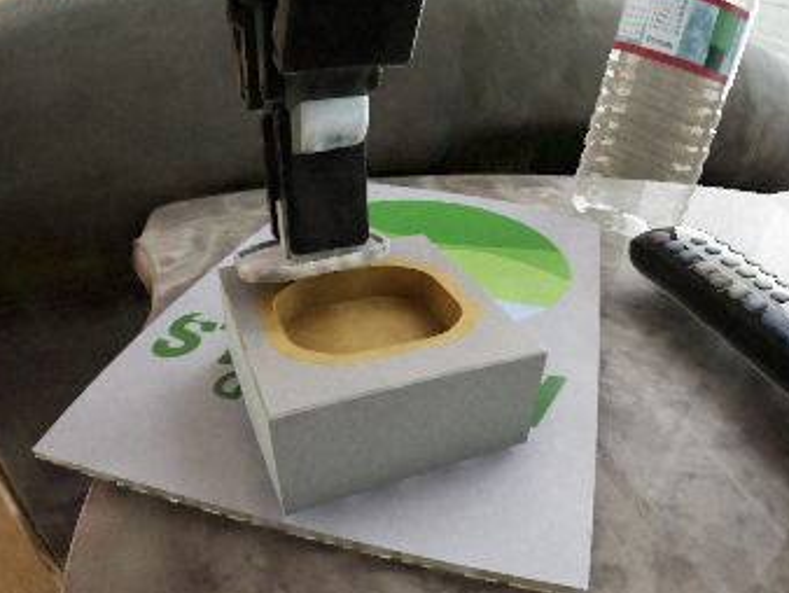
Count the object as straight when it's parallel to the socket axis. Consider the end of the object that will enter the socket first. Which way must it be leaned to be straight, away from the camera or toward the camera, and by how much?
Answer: Away from the camera, 10.3°
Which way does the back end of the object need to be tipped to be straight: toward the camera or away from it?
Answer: The back end needs to be tipped toward the camera.
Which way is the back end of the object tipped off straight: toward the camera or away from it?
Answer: The back end is tipped away from the camera.
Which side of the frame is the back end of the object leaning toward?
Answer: Left
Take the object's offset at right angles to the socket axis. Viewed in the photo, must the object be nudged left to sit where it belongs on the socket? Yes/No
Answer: No
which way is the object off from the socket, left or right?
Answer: left
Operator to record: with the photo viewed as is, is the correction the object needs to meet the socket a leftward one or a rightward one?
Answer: Rightward
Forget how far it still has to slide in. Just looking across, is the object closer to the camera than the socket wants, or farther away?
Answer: farther away
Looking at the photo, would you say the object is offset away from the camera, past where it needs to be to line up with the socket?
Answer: Yes
